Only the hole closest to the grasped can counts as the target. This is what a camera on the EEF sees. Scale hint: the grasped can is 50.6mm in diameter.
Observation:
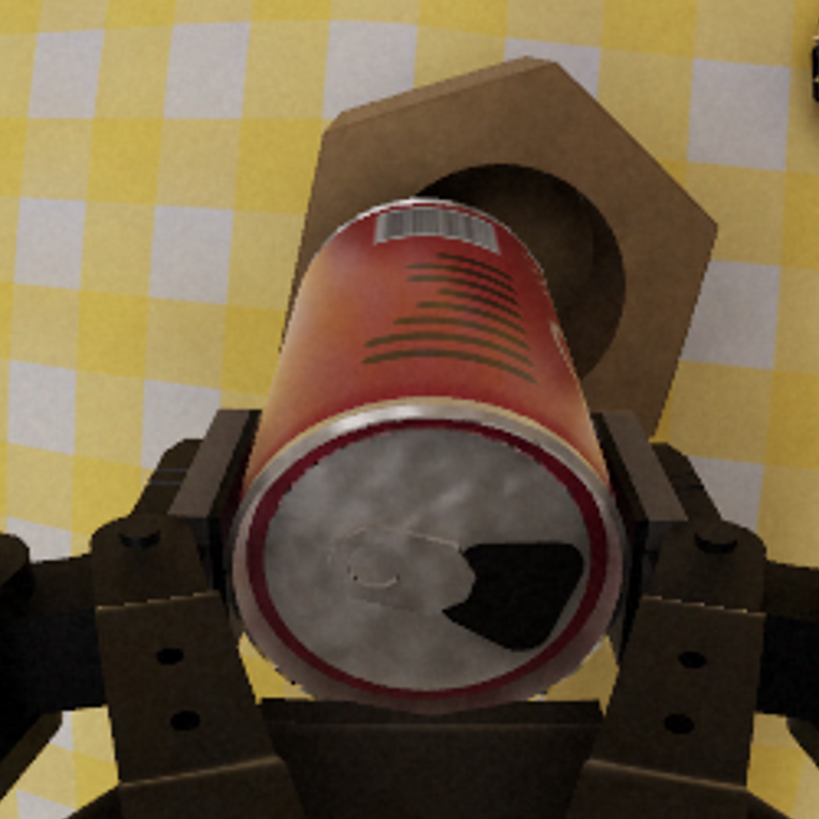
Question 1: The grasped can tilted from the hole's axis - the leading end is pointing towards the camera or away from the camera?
towards
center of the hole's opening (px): (499, 292)
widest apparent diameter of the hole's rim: 256 px
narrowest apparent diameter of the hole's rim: 246 px
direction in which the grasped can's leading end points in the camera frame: [0.00, -0.41, 0.91]
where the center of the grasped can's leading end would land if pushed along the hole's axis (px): (423, 310)
